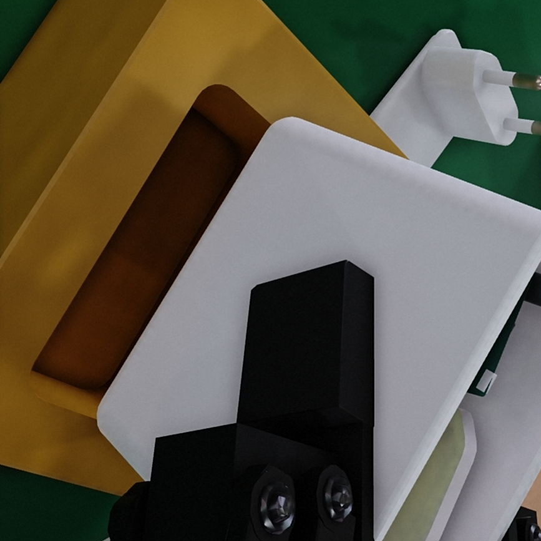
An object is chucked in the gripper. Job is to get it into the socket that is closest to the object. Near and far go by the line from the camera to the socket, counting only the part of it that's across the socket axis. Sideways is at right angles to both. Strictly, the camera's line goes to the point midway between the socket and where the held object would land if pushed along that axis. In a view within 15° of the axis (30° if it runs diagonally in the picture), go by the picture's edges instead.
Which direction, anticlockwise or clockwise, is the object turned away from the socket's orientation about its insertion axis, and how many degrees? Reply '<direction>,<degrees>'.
anticlockwise,4
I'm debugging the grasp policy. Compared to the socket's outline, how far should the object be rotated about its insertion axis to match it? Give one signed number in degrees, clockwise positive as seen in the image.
4°
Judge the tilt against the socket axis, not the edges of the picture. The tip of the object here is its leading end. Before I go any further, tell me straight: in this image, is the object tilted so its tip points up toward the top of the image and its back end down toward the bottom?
Yes
